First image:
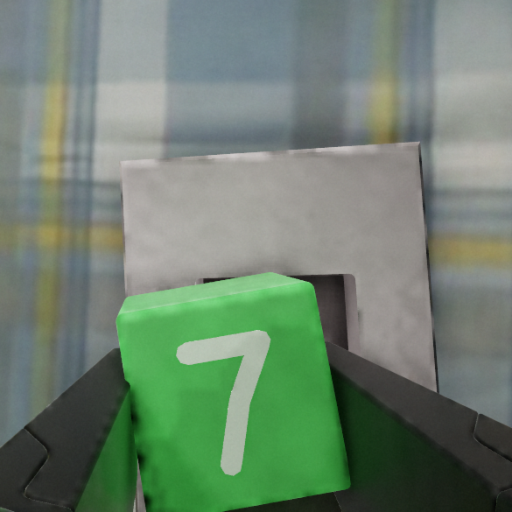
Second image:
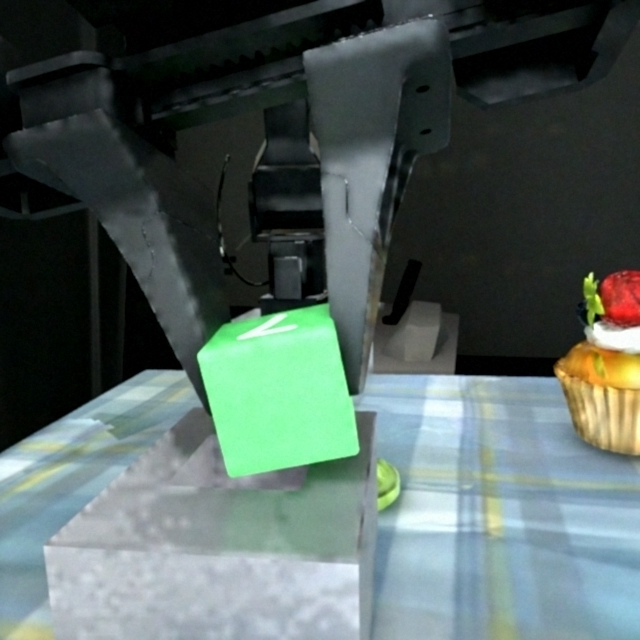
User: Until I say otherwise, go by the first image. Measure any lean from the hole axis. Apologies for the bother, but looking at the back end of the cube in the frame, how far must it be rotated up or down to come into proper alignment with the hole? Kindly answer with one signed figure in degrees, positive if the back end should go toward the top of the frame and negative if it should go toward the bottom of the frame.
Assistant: -3°
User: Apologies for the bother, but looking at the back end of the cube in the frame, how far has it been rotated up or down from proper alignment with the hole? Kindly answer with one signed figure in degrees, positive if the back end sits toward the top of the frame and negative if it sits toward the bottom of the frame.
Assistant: +3°
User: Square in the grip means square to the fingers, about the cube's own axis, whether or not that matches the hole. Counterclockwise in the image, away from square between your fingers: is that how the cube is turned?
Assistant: Yes
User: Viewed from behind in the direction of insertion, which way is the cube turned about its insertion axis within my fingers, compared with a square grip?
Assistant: Anticlockwise
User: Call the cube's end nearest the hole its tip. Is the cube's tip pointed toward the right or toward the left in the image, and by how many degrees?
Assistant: Toward the left, 10°
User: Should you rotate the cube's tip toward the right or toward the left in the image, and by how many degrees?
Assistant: Toward the right, 10°
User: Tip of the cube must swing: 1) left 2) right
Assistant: 2
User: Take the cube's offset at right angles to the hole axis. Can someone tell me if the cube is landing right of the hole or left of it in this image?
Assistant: It's landing left of it.
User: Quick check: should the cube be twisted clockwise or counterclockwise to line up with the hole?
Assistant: clockwise
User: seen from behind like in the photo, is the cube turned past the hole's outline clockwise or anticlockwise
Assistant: anticlockwise
